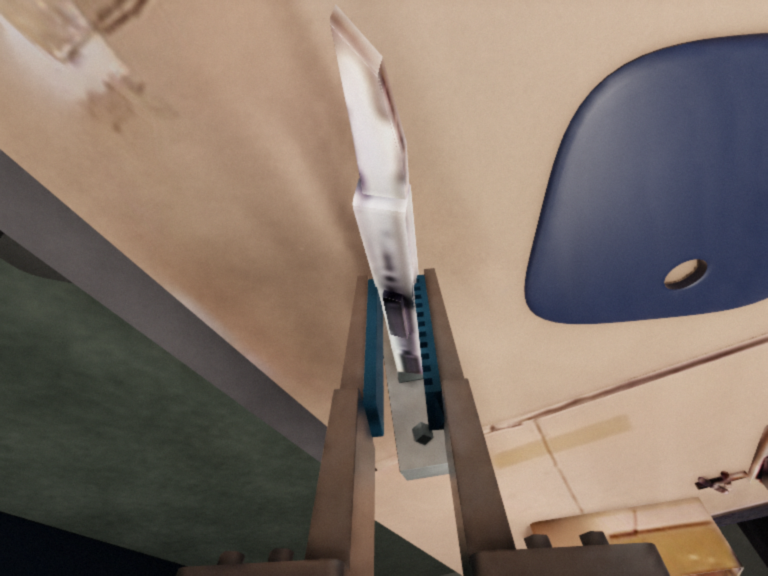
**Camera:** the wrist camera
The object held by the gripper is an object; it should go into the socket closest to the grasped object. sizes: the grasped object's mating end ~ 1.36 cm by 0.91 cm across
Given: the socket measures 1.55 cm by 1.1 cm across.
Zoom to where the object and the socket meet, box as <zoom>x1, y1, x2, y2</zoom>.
<zoom>360, 320, 460, 420</zoom>
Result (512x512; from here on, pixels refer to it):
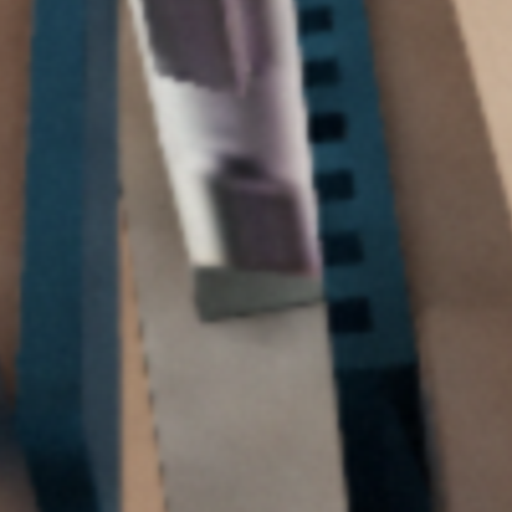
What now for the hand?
Roll the object 17° counterclockwise, as seen from its rear end. Then guide it straight in.
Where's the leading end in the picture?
[264, 233]
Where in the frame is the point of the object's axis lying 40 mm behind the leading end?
[240, 72]
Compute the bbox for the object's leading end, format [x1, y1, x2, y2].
[192, 183, 336, 284]
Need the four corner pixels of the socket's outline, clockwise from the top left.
[181, 222], [328, 196], [348, 298], [197, 325]
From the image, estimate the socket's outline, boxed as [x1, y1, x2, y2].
[181, 196, 348, 325]
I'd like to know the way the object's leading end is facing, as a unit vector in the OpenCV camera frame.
[0.11, 0.50, 0.86]
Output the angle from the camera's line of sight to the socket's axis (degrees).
19°
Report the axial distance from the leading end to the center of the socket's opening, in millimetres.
6.8 mm
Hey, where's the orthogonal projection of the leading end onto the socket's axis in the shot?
[259, 237]
